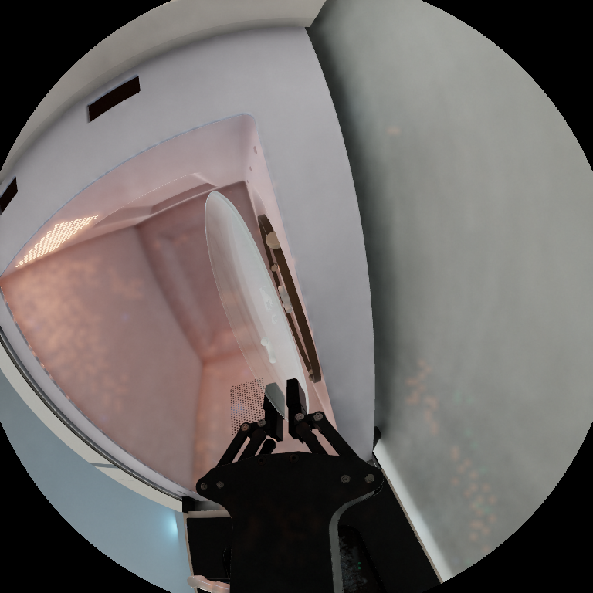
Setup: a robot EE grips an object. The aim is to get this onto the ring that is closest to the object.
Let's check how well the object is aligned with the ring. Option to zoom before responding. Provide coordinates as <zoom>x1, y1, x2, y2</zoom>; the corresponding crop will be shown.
<zoom>140, 150, 460, 470</zoom>
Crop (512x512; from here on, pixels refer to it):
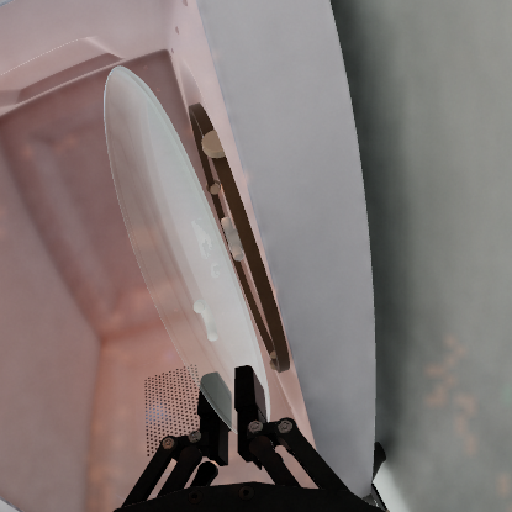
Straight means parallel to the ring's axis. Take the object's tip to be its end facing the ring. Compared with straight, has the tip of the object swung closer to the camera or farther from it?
closer
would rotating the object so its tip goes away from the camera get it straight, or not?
yes
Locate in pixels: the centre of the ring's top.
(230, 240)
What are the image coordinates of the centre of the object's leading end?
(212, 245)
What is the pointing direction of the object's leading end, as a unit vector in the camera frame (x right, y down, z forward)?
[0.93, -0.36, 0.01]
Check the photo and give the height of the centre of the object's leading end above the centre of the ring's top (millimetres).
12.0
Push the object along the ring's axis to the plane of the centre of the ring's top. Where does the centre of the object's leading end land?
(230, 239)
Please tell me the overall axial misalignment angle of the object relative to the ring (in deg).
6
